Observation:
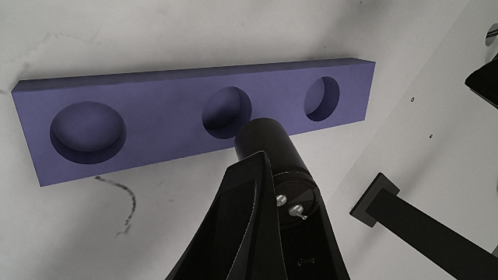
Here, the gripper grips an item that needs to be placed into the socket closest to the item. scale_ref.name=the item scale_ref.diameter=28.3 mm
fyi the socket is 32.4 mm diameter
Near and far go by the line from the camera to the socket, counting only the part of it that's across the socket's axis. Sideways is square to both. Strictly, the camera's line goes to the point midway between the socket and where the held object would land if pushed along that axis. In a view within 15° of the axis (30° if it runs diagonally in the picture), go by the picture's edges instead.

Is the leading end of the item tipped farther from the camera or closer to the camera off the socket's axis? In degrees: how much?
farther, 7 degrees

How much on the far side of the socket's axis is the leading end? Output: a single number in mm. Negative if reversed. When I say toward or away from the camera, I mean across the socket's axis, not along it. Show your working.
Leading end at (259, 139), socket at (227, 113)
Gap along the axis ≈ 26.7 mm
Pushed straight in, it lands at (237, 123)
Its miss has a component of 13.8 px farther from the camera
Scale that way ≈ 1.42 px/mm
Offset = 13.8 / 1.42 = 9.7 mm
Answer: 9.7

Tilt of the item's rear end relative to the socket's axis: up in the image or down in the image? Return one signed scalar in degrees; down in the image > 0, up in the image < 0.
18
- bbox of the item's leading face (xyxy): [233, 116, 285, 160]
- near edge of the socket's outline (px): (207, 99)
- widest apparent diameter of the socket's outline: 55 px
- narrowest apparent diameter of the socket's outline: 47 px
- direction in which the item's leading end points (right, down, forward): [-0.20, -0.54, 0.82]
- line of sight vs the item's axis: 36 degrees
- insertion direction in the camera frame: [-0.48, -0.37, 0.80]
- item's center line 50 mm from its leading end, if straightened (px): (323, 185)
